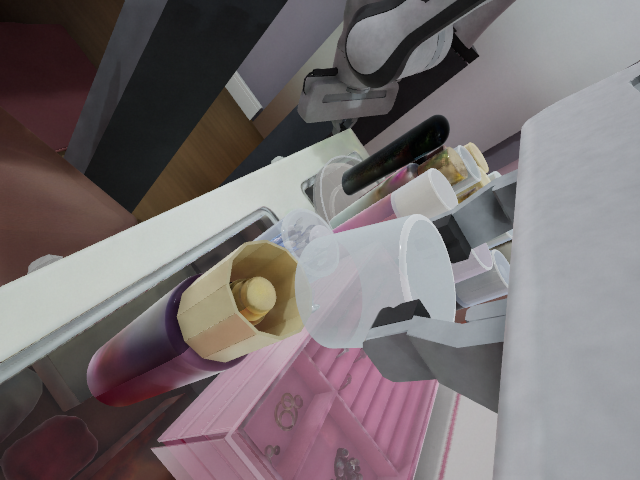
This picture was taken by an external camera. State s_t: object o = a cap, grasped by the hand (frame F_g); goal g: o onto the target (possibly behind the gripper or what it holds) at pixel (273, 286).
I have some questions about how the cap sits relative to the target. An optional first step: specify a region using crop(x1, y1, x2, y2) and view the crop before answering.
crop(160, 100, 500, 440)
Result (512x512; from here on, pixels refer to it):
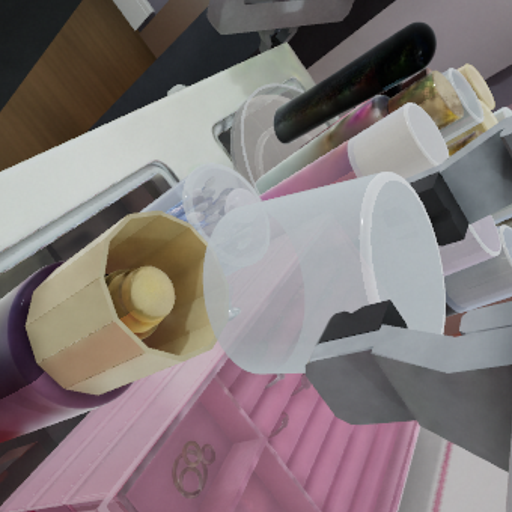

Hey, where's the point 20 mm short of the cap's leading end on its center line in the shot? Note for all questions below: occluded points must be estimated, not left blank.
(318, 279)

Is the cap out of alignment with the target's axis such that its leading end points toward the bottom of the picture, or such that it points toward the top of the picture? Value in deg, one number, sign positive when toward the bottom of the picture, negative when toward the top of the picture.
-14

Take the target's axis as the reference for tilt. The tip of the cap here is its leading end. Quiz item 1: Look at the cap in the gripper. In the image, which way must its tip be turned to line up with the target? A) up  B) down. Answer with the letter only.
B

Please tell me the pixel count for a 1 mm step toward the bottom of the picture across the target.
3.7

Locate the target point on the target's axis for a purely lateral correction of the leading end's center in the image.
(188, 271)

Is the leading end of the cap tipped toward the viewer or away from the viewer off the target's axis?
Toward

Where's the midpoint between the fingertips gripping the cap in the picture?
(365, 283)

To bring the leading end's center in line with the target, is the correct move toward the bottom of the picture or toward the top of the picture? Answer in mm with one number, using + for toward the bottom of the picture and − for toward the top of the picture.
-12.9

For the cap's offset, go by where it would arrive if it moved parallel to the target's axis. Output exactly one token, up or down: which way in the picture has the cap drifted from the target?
down

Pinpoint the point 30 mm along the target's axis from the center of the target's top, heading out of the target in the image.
(244, 239)

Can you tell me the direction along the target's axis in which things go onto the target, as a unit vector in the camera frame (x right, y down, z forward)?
[-0.67, 0.41, 0.62]

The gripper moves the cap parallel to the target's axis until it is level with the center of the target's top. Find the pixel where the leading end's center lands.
(240, 296)

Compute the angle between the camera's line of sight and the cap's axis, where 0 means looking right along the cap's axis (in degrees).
54

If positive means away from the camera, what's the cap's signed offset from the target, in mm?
+22.5 mm

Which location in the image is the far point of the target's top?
(219, 258)

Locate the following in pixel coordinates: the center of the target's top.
(170, 281)

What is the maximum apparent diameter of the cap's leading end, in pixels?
169

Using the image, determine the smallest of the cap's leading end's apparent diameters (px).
99

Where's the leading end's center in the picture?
(259, 287)

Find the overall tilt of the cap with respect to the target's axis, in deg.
15
